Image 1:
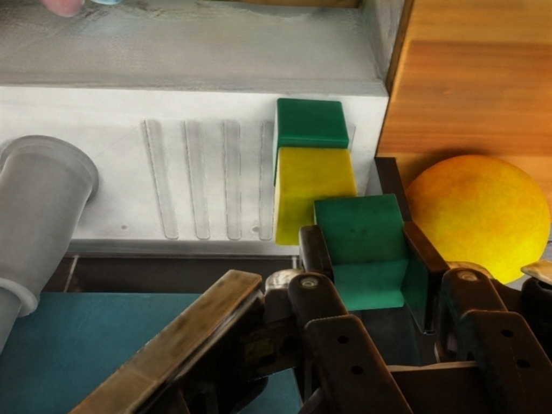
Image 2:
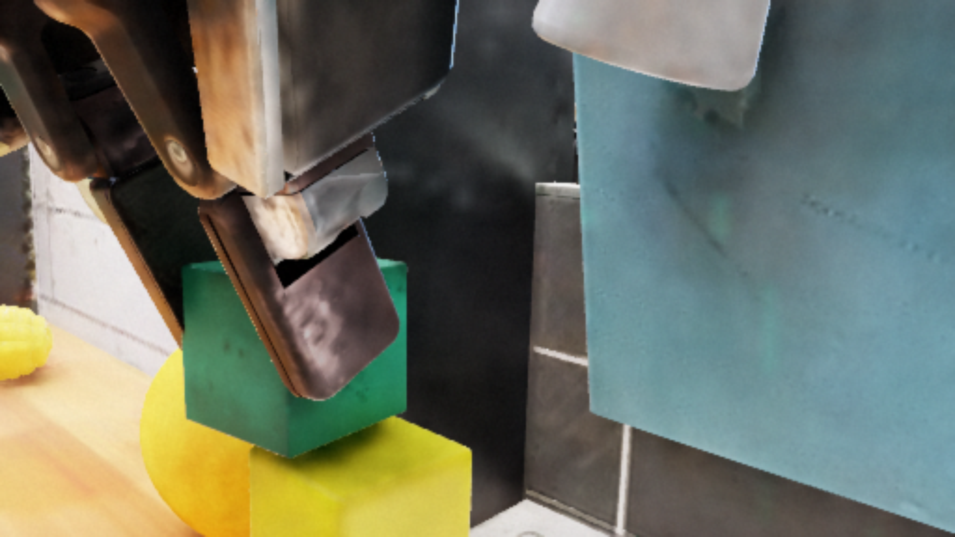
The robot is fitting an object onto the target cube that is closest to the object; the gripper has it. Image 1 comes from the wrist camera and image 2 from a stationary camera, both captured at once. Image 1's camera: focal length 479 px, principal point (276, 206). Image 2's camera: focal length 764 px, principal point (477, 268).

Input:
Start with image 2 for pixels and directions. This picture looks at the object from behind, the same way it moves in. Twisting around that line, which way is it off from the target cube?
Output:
Counterclockwise.

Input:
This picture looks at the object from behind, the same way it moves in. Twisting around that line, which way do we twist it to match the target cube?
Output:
Clockwise.

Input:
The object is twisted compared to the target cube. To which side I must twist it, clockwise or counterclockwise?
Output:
Clockwise

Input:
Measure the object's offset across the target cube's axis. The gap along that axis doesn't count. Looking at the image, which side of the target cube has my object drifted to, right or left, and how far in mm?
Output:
Left, 11.5 mm

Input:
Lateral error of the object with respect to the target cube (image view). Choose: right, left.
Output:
Left

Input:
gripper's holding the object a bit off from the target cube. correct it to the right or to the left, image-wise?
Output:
to the right

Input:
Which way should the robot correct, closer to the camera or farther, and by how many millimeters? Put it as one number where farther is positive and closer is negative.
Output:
-8.9 mm

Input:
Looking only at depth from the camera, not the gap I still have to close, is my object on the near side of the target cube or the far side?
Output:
It's on the far side.
